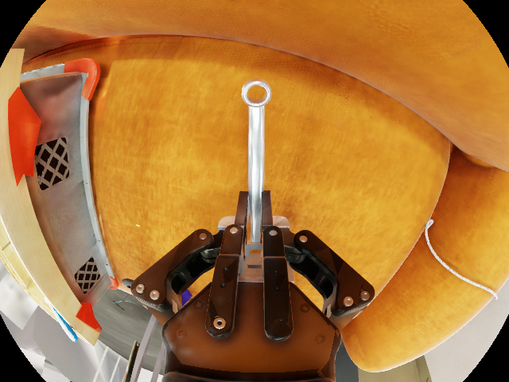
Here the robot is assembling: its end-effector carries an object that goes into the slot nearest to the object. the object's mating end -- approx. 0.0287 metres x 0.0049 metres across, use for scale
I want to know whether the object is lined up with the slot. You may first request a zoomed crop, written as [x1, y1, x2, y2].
[210, 150, 380, 320]
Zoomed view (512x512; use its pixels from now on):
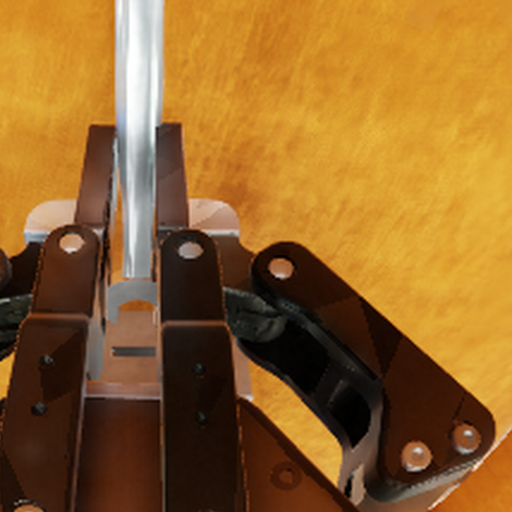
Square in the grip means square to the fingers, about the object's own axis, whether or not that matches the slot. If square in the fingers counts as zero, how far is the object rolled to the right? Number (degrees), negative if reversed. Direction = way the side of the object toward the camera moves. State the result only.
3
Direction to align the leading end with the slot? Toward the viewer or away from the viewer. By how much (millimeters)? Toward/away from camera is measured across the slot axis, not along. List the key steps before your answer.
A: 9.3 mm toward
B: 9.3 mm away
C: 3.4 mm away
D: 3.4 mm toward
Leading end at [137, 320], slot at [148, 351]
Gap along the axis ≈ 29.2 mm
Pushed straight in, it lands at [139, 369]
Its miss has a component of 17.9 px toward the viewer
Scale that way ≈ 1.92 px/mm
Offset = 17.9 / 1.92 = 9.3 mm
Answer: B
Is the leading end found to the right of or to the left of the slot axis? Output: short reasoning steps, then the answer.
Leading end at [137, 320], slot at [148, 351]
Gap along the axis ≈ 29.2 mm
Pushed straight in, it lands at [139, 369]
Its miss has a component of 9.3 px to the left
Scale that way ≈ 2.53 px/mm
Offset = 9.3 / 2.53 = 3.7 mm
Answer: Left
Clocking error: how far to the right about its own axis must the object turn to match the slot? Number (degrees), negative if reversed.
-3
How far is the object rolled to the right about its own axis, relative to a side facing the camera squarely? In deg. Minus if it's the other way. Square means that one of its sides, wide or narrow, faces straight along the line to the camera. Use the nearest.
2
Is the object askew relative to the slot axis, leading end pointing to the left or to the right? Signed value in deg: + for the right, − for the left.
-1
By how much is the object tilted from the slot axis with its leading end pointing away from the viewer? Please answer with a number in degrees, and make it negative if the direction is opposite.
8
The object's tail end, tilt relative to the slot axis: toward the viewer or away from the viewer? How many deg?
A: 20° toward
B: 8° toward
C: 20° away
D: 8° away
B
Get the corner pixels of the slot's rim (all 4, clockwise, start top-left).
[111, 345], [184, 346], [185, 357], [110, 356]
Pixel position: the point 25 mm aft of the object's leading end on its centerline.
[138, 277]
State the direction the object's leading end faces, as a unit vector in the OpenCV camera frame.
[0.00, 0.81, 0.59]
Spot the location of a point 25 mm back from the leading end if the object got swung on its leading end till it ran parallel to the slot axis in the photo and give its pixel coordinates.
[136, 269]
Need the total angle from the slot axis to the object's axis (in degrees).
8°
